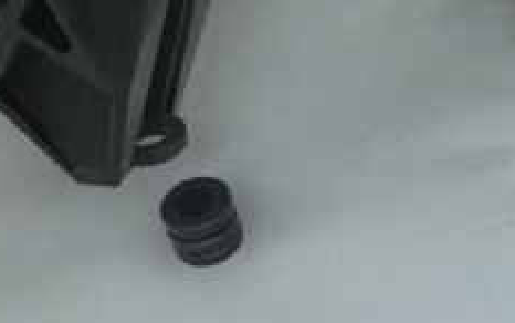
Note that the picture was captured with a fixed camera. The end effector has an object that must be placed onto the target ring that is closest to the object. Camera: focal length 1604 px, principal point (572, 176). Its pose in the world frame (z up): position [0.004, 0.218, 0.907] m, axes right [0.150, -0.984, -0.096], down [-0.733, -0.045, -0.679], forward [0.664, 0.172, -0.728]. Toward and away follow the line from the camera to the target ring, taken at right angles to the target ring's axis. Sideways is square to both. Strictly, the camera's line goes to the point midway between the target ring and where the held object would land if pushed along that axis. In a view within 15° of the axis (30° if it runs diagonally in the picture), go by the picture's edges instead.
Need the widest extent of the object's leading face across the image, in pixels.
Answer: 77

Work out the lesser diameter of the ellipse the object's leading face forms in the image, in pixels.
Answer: 40

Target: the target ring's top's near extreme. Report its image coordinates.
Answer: (204, 225)

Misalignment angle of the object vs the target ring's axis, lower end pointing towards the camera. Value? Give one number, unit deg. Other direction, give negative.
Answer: 9.6

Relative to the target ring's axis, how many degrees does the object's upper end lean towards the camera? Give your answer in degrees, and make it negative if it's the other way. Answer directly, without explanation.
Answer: -9.6

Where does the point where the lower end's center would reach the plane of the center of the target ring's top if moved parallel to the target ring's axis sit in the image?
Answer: (173, 197)

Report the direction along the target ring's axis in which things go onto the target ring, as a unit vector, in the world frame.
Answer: [0.00, 0.00, -1.00]

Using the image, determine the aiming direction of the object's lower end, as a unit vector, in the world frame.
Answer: [-0.19, -0.01, -0.98]

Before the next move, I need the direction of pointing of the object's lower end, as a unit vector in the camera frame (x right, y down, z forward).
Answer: [0.08, 0.81, 0.58]

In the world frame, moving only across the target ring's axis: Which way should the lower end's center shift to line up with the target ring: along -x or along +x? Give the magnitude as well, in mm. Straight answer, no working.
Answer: 0.6 mm -x

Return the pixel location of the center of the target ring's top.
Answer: (195, 201)

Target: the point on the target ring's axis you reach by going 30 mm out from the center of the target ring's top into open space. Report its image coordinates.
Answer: (126, 30)

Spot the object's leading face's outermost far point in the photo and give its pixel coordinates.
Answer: (144, 128)

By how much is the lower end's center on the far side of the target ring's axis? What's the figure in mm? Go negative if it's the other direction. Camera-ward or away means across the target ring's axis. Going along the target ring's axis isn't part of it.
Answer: 2.3

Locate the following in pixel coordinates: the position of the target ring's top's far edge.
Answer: (185, 178)

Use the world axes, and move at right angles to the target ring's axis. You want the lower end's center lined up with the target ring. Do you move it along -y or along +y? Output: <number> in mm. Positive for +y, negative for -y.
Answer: -3.2

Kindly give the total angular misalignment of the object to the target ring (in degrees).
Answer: 11.1
